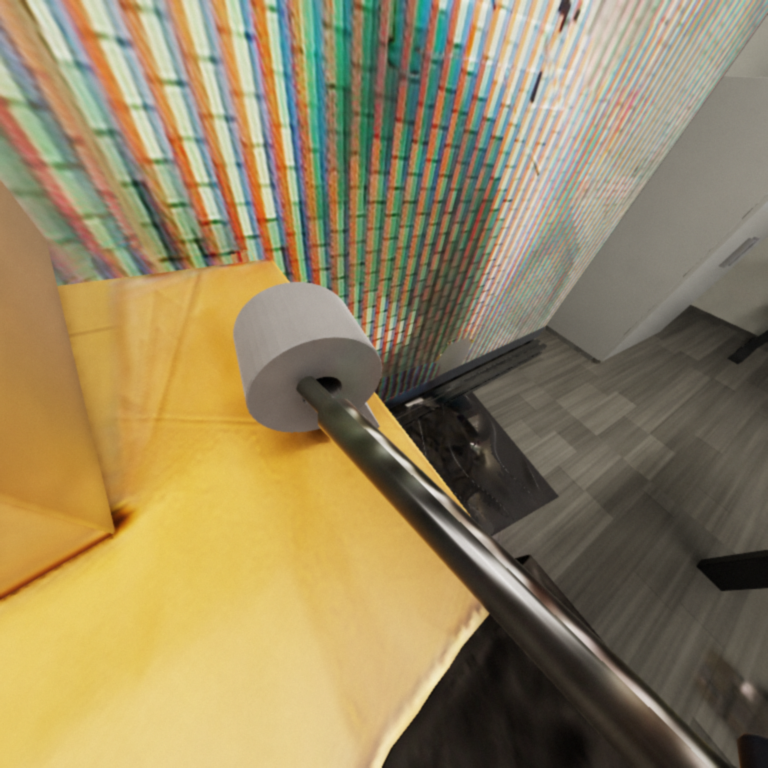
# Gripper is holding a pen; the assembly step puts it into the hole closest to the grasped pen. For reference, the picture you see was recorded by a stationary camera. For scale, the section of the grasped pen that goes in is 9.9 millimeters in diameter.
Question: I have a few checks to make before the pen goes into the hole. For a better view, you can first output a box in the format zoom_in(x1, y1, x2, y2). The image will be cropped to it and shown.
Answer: zoom_in(190, 330, 370, 510)
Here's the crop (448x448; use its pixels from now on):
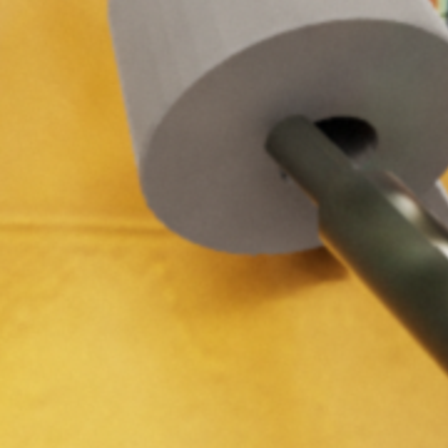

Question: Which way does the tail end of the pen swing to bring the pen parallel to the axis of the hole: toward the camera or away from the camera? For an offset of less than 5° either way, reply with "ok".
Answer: ok

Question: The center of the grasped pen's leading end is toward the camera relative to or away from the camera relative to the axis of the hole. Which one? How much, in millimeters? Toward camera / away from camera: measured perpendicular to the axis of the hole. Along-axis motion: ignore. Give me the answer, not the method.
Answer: 7.6 mm toward

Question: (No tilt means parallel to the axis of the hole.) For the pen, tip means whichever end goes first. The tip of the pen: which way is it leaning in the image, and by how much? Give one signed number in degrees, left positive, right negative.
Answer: 18°

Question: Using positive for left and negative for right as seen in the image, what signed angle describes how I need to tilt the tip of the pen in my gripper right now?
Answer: -18°

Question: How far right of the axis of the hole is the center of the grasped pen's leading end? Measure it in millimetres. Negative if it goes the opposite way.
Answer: -3.6

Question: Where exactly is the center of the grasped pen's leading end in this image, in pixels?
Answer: x=288, y=136

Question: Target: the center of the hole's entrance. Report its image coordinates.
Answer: x=328, y=153

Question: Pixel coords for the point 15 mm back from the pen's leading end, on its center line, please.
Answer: x=370, y=219

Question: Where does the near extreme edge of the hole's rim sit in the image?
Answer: x=316, y=121

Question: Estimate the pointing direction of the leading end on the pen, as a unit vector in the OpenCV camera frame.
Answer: [-0.70, -0.58, 0.43]

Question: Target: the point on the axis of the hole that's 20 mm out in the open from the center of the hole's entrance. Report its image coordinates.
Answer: x=385, y=285

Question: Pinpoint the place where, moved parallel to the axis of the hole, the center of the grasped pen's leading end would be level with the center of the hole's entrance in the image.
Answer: x=284, y=126

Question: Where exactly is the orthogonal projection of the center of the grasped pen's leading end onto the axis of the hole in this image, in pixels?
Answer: x=332, y=162
